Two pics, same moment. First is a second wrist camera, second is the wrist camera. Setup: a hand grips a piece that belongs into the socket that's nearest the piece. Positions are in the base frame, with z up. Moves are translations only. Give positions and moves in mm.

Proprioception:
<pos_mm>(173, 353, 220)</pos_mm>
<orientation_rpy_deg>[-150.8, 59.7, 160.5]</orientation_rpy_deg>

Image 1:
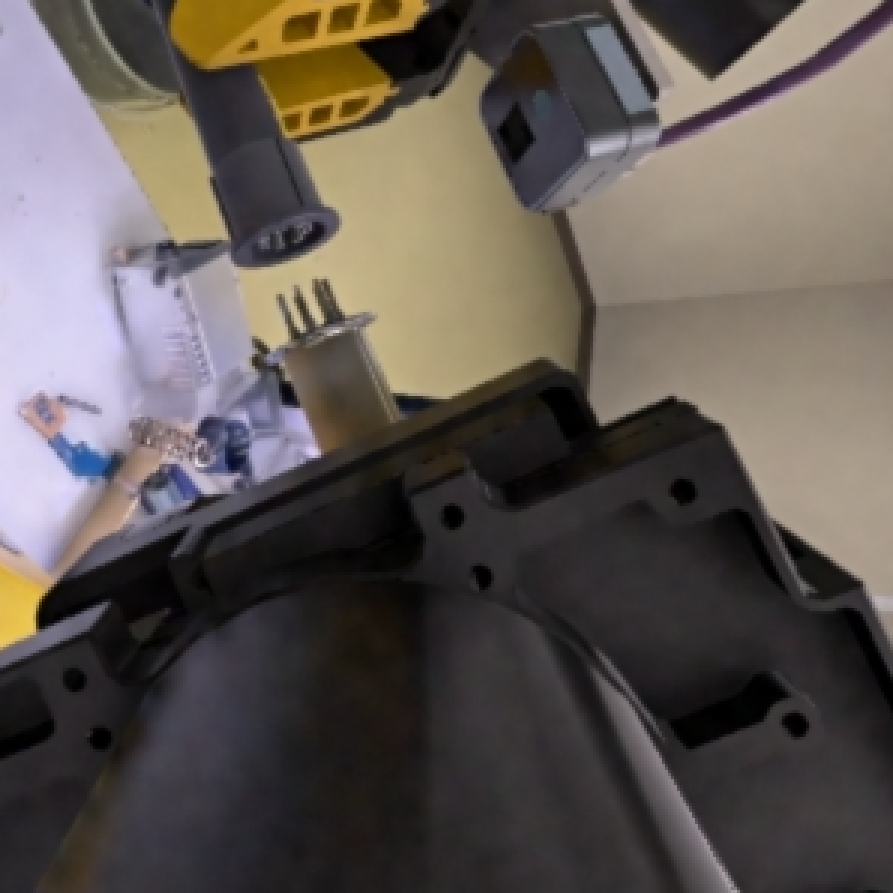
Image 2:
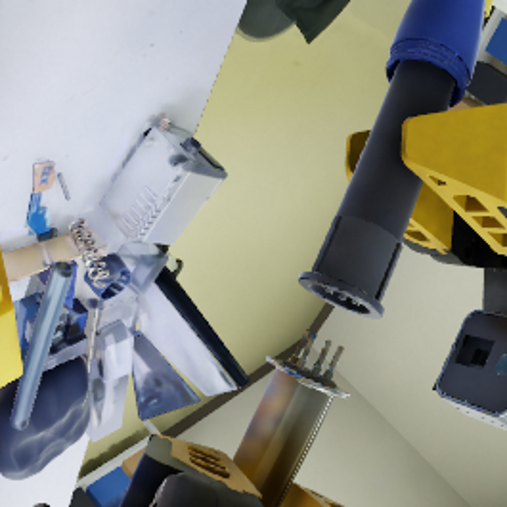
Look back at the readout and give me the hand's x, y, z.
(173, 353, 220)

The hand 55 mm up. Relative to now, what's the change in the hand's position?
(0, 0, 55)
